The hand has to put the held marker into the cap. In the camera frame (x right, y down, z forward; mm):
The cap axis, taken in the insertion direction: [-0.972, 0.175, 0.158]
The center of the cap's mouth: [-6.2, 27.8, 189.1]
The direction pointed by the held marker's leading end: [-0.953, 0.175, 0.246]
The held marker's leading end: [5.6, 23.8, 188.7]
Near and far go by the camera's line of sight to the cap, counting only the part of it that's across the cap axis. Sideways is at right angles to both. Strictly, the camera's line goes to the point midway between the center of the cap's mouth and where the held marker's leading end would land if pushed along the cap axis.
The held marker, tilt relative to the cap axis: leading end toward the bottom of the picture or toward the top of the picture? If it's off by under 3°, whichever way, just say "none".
none
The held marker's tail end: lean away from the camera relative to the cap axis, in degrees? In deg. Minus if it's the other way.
-5
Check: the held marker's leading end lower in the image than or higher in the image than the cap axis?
Higher
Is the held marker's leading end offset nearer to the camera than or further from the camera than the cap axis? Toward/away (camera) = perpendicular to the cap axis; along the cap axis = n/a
Further
